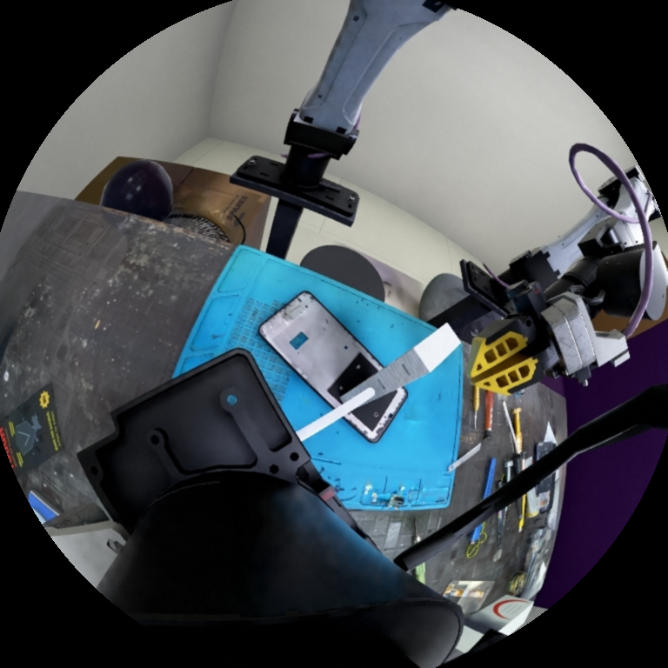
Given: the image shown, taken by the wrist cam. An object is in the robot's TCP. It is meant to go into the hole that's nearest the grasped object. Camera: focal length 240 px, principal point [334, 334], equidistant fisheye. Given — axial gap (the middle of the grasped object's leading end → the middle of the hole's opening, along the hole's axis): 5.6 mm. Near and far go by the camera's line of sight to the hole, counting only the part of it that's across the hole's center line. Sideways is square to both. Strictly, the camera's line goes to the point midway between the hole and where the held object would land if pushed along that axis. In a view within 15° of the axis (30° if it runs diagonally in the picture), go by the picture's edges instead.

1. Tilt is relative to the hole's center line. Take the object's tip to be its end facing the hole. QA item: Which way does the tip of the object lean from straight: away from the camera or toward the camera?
The tip leans 9.6° toward the camera.
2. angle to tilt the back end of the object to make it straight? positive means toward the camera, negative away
+9.6°
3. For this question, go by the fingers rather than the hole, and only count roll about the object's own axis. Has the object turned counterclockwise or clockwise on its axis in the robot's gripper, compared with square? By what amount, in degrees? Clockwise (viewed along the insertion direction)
Unclear from this view: probably between 19.0 degrees clockwise and 23.0 degrees counterclockwise. A closer look or another angle would help.
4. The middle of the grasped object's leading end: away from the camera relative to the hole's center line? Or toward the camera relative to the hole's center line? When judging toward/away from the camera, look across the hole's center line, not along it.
away
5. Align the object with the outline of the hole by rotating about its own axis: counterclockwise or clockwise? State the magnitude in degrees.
Hard to tell from this view: probably between 16.0 degrees clockwise and 27.0 degrees counterclockwise. I'd look again from closer, or from another side.
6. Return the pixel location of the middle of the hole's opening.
[381, 384]
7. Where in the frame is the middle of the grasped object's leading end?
[373, 389]
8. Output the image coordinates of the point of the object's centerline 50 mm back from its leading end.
[311, 429]
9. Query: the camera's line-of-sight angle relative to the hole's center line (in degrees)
57.0 degrees
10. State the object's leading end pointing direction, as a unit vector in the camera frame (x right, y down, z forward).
[0.83, -0.44, 0.34]
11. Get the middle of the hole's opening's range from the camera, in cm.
16.8 cm
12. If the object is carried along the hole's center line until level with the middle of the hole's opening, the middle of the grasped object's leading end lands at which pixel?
[379, 385]
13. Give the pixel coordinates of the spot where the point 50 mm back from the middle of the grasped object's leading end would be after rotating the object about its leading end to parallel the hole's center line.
[315, 430]
